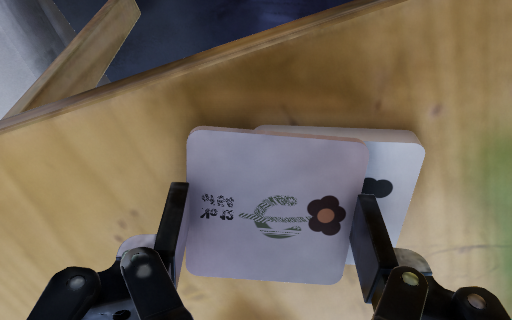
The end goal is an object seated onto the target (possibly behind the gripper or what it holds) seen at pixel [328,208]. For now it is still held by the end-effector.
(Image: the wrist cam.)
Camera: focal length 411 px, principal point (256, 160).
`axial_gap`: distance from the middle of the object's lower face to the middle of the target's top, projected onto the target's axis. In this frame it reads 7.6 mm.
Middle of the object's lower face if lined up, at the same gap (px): (331, 220)
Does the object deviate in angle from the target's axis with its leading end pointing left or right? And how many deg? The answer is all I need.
Left, 1 deg
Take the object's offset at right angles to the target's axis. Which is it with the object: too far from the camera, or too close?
Too close to the camera, 9.7 mm.
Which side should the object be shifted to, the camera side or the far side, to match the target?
The far side, 9.7 mm.
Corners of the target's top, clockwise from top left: (252, 135), (431, 144), (389, 267), (245, 260)
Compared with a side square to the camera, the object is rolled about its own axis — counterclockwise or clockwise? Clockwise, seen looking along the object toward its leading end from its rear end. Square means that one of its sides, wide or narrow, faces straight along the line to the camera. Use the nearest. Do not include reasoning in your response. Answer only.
Clockwise
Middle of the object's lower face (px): (270, 209)
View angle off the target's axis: 42 deg
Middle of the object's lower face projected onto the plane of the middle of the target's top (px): (270, 198)
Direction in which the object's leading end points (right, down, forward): [0.01, -0.44, 0.90]
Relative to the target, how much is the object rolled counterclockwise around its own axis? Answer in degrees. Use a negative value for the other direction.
-2
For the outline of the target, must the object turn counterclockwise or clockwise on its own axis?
Counterclockwise
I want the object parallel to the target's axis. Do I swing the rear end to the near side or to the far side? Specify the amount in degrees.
Far side, 8 deg
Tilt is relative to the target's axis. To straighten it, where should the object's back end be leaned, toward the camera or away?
It should be leaned away from the camera.
